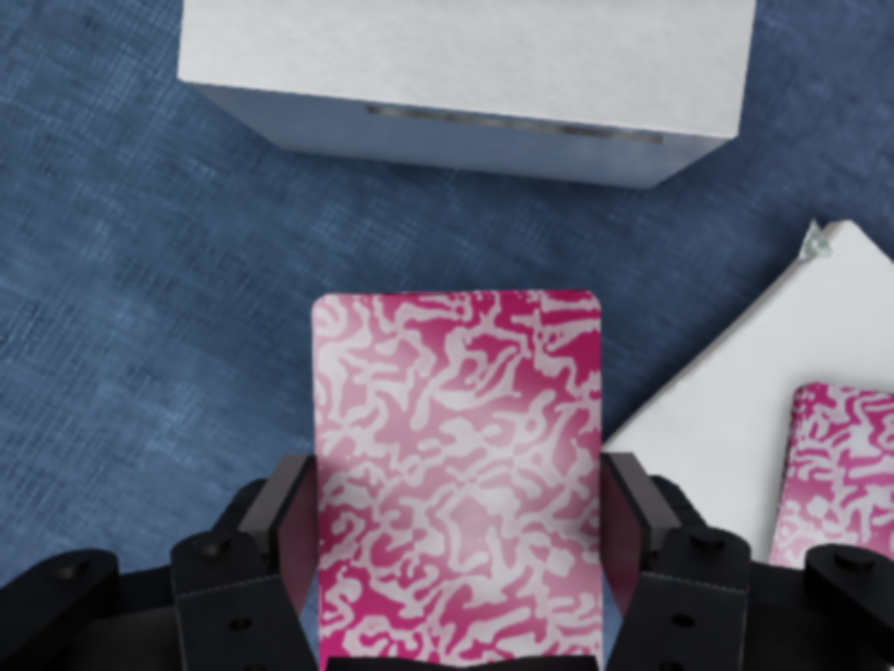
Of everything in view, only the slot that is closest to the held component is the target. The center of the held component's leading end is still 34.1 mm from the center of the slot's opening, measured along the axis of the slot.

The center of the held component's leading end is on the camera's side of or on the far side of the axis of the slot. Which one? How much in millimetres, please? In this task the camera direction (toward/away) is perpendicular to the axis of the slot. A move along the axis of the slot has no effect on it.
Camera's side, 1 mm

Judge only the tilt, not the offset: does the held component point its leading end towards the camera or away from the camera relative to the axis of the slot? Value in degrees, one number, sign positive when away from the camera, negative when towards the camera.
+0.2

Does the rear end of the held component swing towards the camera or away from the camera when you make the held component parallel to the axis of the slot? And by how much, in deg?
Away, 0.2 deg

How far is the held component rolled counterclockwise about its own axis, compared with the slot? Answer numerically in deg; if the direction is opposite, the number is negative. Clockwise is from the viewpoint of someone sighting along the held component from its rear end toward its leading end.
-2.9

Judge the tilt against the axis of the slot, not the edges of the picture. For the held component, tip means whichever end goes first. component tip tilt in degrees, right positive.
-7.1

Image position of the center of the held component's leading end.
(456, 290)

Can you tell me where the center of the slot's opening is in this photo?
(514, 124)

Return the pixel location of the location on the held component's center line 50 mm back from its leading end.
(458, 535)

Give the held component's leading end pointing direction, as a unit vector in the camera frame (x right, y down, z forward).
[-0.01, -1.00, -0.06]

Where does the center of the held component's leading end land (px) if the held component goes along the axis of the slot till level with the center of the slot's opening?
(475, 119)
